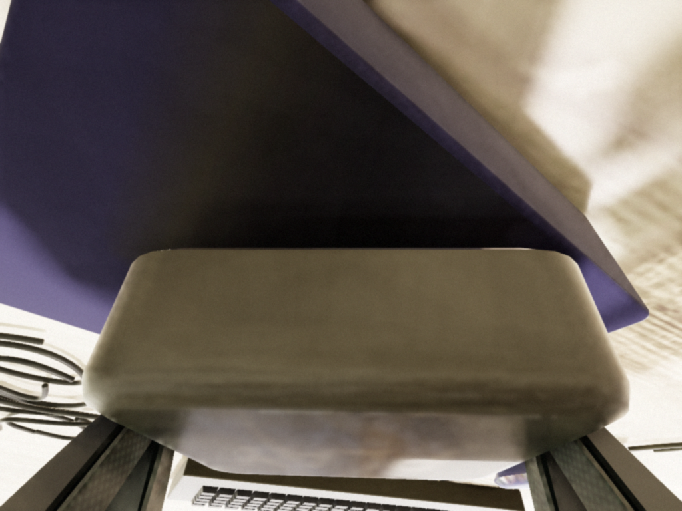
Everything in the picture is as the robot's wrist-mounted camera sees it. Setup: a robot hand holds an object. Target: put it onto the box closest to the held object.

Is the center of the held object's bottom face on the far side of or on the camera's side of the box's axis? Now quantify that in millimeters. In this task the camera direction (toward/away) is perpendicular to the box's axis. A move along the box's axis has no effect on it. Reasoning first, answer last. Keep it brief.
Leading end at (350, 334), box at (291, 301)
Gap along the axis ≈ 11.5 mm
Pushed straight on, it lands at (351, 300)
Its miss has a component of 6.9 px towards the camera
Scale that way ≈ 2.04 px/mm
Offset = 6.9 / 2.04 = 3.4 mm
Answer: 3.4 mm to the camera's side
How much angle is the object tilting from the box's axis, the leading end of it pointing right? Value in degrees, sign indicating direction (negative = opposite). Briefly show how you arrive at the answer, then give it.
Leading end at (350, 334)
20 mm back along its center line: (349, 413)
If it were straight, that would be at (348, 410)
The difference has a component of 2.0 px right
At about 4.27 px/mm, that's 2.0 / 4.27 = 0.5 mm
Its tail end leans asin(0.5 / 20) = 1° that way, so its leading end points left
Answer: -1
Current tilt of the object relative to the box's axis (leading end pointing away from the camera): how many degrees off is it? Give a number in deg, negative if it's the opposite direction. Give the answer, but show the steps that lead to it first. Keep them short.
If it were straight, the object would be seen about 58° from end-on
It's seen about 64° from end-on
Its tail end leans 64 - 58 = 6° away from the camera, so its leading end points towards the camera
Answer: -6
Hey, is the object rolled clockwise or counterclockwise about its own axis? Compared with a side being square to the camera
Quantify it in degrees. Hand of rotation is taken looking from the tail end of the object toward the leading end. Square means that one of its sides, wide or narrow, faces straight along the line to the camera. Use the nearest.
1° counterclockwise
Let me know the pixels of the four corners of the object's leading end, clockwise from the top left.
(131, 241), (576, 242), (469, 385), (236, 381)
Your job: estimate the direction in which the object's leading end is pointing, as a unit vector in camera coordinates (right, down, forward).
[0.03, -0.79, 0.62]
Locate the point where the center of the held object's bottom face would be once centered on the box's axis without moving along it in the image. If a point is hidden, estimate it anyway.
(286, 335)
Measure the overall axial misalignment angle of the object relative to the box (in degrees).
6
